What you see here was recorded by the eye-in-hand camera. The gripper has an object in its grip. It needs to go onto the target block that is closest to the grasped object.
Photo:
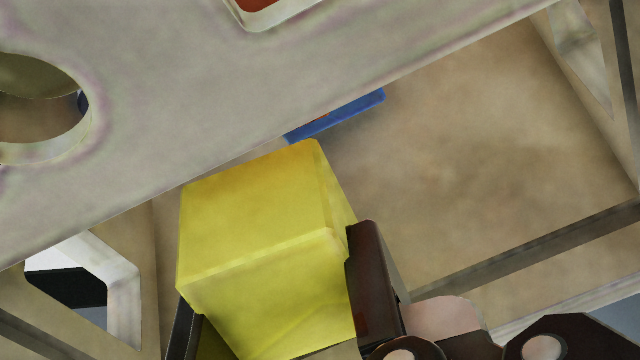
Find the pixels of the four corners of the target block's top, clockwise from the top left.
(236, 77), (347, 23), (389, 102), (289, 148)

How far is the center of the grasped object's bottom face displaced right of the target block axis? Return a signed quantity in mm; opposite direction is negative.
-16

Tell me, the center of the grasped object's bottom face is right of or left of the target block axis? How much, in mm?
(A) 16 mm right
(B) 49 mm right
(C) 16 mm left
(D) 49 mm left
C

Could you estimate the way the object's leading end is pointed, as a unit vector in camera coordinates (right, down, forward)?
[-0.11, -0.62, 0.77]

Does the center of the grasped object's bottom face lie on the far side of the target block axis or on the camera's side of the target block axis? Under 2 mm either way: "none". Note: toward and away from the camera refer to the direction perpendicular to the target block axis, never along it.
camera's side

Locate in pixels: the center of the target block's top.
(316, 90)

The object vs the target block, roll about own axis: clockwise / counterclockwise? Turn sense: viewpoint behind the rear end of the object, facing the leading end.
clockwise

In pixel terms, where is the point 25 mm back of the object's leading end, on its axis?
(284, 297)

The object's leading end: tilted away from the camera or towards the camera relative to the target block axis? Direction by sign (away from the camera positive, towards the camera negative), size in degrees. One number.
+11

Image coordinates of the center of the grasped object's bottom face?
(275, 210)

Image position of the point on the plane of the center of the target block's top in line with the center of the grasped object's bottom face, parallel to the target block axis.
(253, 97)

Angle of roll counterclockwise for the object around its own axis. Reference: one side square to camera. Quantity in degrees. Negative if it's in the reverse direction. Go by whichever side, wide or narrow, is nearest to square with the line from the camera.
+19
